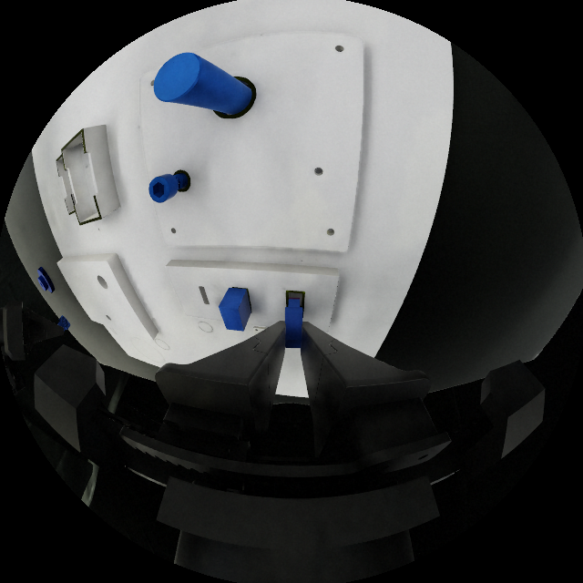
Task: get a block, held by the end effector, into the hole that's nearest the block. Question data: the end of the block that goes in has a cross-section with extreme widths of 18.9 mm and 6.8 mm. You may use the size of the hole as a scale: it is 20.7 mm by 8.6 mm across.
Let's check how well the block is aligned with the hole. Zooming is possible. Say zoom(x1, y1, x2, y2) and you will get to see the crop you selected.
zoom(250, 280, 350, 380)
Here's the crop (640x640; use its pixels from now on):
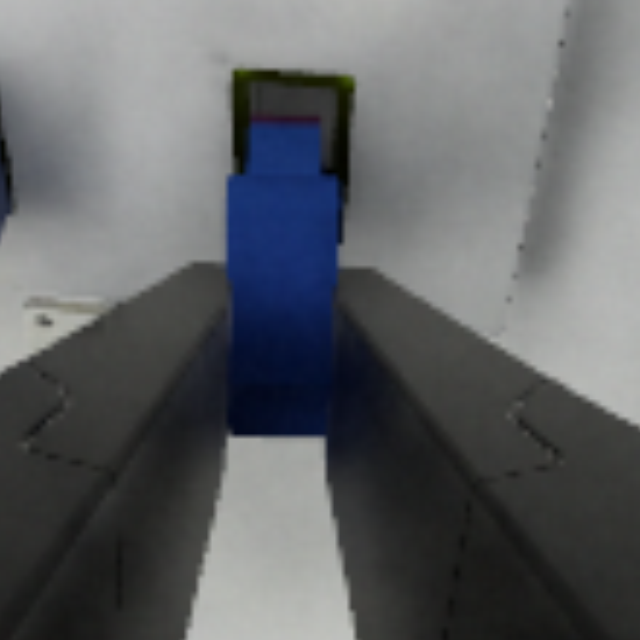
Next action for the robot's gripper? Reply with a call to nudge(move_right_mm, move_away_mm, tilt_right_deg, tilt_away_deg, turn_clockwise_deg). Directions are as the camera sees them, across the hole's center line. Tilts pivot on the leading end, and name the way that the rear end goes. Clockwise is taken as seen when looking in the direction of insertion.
nudge(0.4, 0.1, -6, -5, -1)
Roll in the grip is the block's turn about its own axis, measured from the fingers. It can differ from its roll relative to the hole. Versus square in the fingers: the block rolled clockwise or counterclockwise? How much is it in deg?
counterclockwise, 1°
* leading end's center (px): [284, 177]
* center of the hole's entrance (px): [290, 163]
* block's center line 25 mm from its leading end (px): [277, 397]
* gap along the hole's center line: 2.3 mm
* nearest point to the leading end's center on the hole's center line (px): [288, 179]
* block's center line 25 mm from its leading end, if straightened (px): [252, 381]
